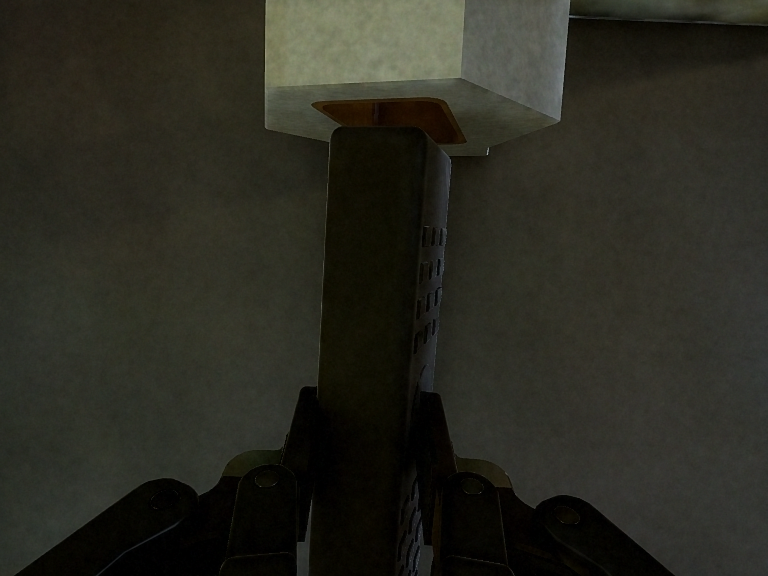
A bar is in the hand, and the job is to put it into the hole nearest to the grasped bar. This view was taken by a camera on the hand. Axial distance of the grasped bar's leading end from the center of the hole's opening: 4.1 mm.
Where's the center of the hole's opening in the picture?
x=399, y=126

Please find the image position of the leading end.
x=398, y=140

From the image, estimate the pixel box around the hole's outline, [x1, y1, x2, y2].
[315, 100, 462, 143]

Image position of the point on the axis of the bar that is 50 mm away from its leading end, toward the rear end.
x=386, y=307

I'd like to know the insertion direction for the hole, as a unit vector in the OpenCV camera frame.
[0.04, -0.99, -0.12]

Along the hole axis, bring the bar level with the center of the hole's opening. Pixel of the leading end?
x=398, y=126

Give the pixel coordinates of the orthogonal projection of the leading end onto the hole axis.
x=399, y=140

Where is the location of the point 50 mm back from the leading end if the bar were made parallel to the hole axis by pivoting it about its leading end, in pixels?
x=391, y=307

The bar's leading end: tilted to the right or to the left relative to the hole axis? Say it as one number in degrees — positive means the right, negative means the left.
1

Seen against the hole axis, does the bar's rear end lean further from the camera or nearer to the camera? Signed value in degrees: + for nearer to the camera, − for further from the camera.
-1

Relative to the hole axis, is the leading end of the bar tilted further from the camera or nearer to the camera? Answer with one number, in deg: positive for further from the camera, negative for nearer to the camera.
-1

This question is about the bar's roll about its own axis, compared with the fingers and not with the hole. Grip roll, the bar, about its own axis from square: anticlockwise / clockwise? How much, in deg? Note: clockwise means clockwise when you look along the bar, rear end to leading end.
anticlockwise, 19°

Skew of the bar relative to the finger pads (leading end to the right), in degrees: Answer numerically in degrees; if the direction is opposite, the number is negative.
0

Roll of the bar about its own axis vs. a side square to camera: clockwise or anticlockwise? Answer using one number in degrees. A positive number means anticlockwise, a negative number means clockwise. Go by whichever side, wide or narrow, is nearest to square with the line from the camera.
16

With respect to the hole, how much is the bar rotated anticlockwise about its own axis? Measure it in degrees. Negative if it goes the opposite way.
1

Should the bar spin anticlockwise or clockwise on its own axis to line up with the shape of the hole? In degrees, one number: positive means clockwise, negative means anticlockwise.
1

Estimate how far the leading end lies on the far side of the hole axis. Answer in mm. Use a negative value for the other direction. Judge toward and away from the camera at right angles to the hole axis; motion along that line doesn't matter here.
0
